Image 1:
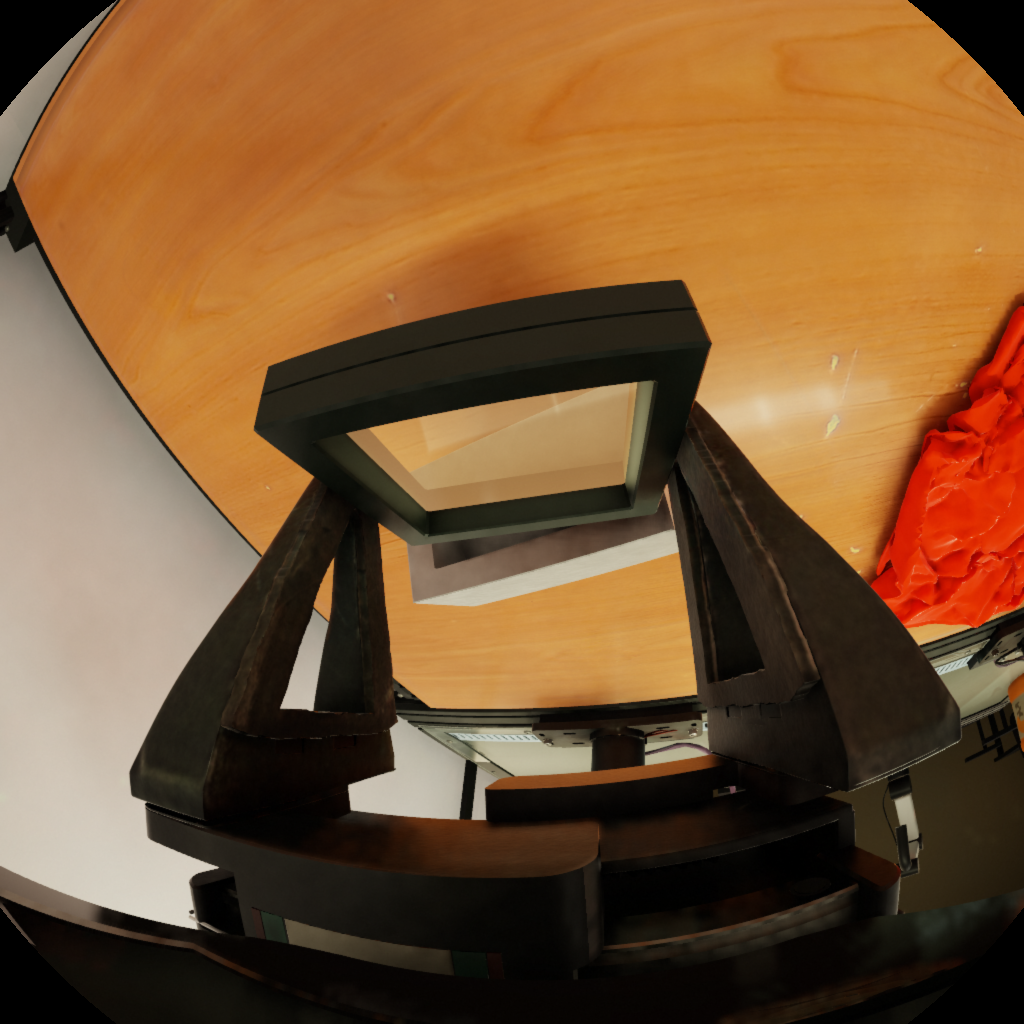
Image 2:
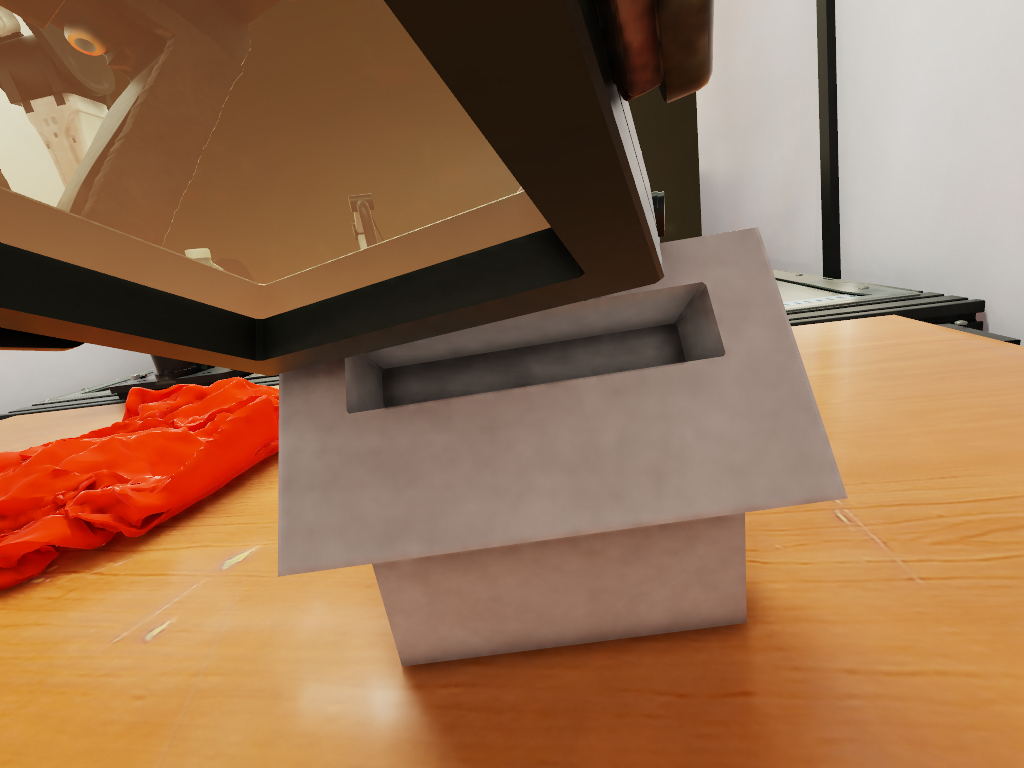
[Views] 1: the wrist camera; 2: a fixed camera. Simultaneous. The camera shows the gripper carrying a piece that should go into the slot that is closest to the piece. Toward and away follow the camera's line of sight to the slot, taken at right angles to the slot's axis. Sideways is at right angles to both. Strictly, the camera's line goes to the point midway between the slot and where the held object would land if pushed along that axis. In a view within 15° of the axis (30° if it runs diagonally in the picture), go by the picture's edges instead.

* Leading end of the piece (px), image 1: x=528, y=508
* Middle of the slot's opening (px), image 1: x=514, y=521
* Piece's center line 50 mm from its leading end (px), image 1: x=486, y=413
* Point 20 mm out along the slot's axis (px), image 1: x=479, y=509
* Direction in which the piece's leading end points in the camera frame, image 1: [0.18, 0.33, 0.93]
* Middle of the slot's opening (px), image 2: x=527, y=347
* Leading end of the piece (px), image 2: x=425, y=297
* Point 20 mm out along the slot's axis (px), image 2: x=520, y=301
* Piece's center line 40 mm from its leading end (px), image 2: x=103, y=124
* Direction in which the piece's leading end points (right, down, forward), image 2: [0.42, 0.15, 0.89]
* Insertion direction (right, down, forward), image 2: [0.08, 0.26, 0.96]
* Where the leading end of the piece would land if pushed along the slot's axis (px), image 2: x=450, y=339
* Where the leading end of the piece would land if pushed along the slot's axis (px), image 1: x=555, y=520
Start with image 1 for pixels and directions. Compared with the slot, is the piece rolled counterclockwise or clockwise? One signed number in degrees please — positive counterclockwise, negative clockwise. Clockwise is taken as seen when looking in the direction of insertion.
-4.1
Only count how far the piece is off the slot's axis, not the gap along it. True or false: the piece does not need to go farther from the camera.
False
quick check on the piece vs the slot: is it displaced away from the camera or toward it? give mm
toward the camera, 14.1 mm
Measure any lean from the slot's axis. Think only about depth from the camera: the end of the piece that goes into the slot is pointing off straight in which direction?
Away from the camera
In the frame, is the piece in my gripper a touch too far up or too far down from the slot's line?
up
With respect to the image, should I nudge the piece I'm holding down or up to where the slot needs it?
down
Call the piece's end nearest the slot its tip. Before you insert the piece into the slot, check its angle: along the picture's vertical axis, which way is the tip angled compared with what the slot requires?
Down
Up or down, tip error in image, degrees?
Down 14.0°
